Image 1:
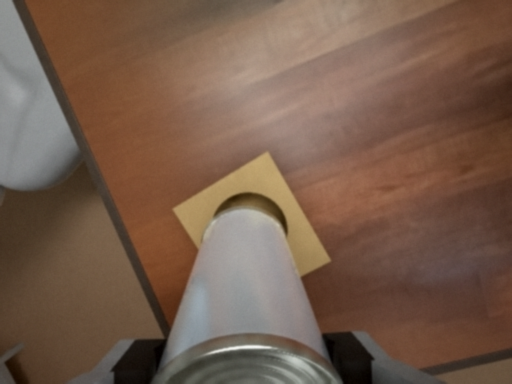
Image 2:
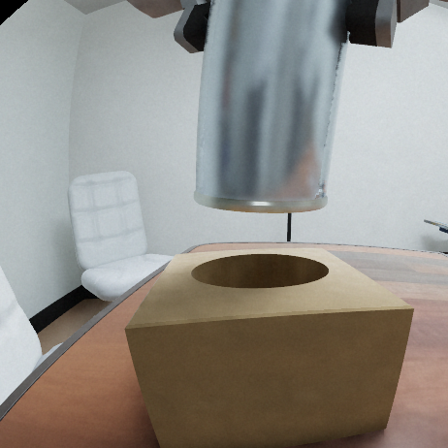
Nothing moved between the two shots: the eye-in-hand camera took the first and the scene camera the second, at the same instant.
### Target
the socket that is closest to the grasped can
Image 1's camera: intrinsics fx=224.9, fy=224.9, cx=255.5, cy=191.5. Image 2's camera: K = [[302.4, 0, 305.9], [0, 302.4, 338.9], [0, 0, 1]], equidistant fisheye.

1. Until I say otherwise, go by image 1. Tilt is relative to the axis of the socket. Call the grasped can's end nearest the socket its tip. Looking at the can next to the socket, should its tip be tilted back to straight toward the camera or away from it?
Its tip should be tilted back away from the camera.

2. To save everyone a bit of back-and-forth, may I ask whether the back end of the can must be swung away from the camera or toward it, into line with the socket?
Toward

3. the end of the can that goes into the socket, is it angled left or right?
left

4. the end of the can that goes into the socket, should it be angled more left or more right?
right

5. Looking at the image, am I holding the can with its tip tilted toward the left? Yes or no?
Yes
